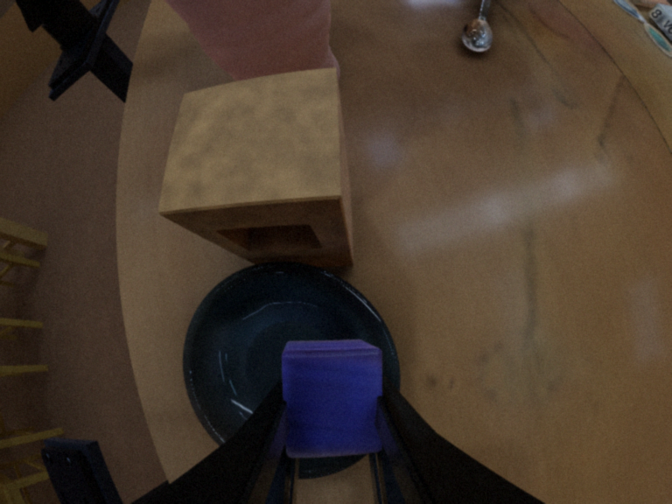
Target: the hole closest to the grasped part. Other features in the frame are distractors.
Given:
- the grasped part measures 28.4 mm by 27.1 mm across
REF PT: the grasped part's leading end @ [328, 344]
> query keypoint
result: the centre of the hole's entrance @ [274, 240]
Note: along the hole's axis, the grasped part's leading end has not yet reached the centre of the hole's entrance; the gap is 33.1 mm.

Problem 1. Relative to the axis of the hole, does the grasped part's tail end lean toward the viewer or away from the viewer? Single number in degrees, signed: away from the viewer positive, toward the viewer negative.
1.4

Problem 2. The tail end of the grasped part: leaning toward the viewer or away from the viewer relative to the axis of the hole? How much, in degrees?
1.4 degrees away

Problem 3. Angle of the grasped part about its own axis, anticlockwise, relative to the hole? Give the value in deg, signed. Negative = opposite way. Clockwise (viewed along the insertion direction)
-11.7
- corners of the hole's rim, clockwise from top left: [213, 230], [309, 223], [323, 248], [249, 251]
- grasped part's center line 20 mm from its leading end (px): [329, 406]
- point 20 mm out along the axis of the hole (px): [273, 302]
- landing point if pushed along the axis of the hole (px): [325, 239]
